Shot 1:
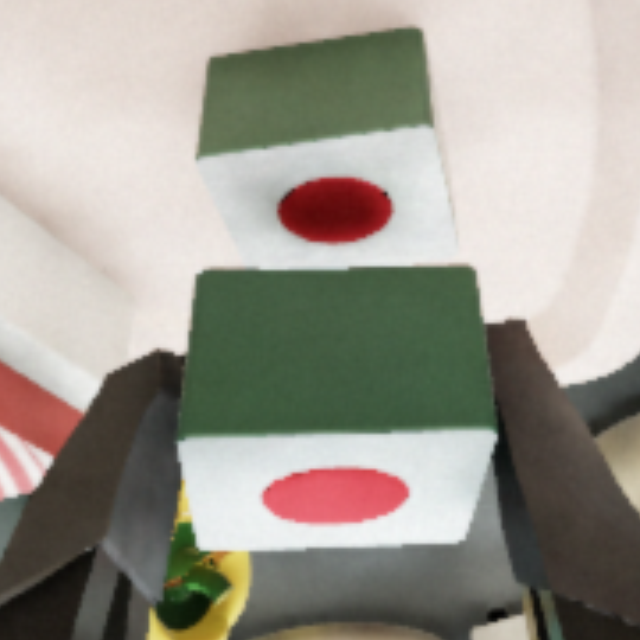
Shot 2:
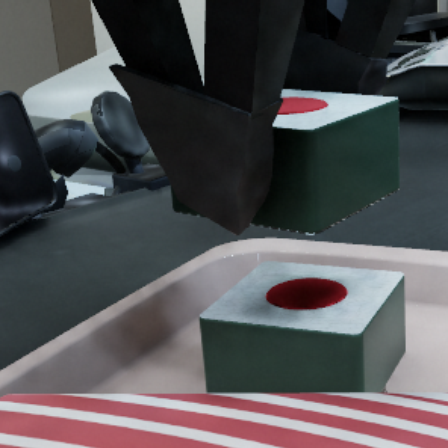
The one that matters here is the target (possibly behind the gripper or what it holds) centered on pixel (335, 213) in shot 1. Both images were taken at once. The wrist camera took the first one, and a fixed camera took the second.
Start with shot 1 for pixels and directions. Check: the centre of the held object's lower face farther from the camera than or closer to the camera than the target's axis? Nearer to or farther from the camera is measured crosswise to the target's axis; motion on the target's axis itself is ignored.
closer
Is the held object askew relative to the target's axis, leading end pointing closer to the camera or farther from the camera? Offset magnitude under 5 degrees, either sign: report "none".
none
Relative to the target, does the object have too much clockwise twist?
Yes.
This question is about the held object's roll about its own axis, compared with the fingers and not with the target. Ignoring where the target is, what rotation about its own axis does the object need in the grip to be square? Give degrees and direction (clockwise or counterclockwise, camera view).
7.2° counterclockwise
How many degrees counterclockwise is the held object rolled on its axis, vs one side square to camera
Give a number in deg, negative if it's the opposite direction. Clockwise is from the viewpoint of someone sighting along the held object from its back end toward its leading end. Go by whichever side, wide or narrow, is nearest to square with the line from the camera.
-1.5
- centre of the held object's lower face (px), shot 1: (334, 332)
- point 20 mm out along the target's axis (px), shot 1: (337, 333)
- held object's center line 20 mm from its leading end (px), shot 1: (335, 486)
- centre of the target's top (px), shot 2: (306, 292)
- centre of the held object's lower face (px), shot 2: (289, 201)
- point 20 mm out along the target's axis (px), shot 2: (302, 208)
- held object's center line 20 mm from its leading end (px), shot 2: (284, 111)
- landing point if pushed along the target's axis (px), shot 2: (295, 290)
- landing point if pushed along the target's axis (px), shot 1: (333, 202)
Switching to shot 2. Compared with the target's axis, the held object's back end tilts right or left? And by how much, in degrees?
right, 0.2 degrees
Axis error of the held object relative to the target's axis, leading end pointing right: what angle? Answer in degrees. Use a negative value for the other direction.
-0.2
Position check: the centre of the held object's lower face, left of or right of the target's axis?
left
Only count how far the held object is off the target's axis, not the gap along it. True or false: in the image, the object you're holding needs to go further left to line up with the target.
False
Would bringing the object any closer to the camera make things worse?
No
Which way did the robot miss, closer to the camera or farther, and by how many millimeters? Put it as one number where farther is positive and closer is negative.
+1 mm
